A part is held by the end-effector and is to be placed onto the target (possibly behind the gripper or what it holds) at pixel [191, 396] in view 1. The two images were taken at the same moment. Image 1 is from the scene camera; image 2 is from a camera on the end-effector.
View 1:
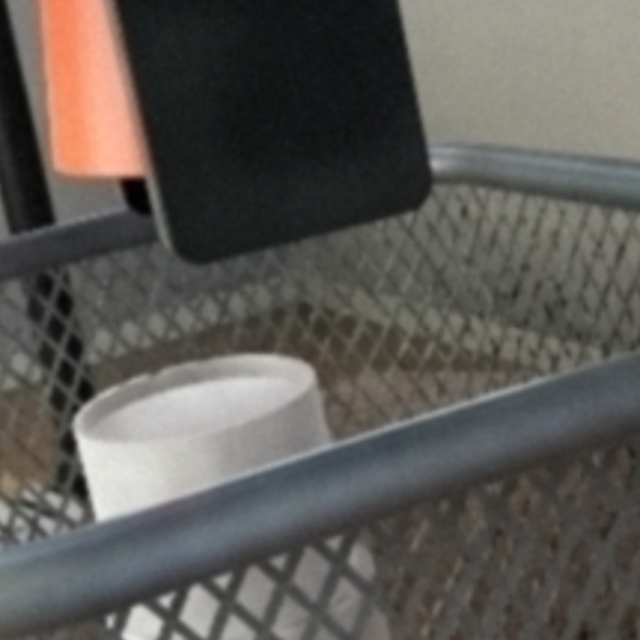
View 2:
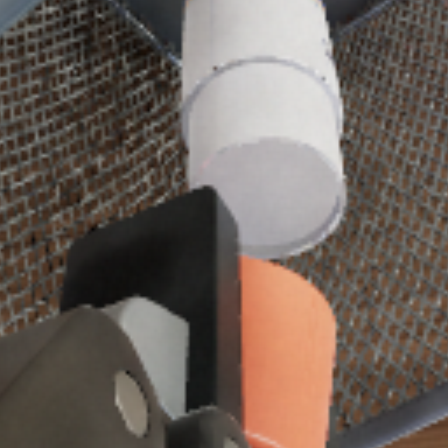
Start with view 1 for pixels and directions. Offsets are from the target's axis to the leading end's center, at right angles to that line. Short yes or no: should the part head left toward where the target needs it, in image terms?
Yes
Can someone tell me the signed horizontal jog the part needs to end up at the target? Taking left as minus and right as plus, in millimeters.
-5.7 mm
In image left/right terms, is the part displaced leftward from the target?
No
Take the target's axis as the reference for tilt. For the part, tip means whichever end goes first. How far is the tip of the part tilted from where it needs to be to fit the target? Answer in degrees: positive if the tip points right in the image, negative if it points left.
-9°
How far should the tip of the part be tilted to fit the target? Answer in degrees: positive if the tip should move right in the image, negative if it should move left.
+9°
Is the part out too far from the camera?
Yes
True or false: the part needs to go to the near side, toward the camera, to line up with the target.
True
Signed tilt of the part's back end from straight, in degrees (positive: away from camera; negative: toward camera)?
+2°
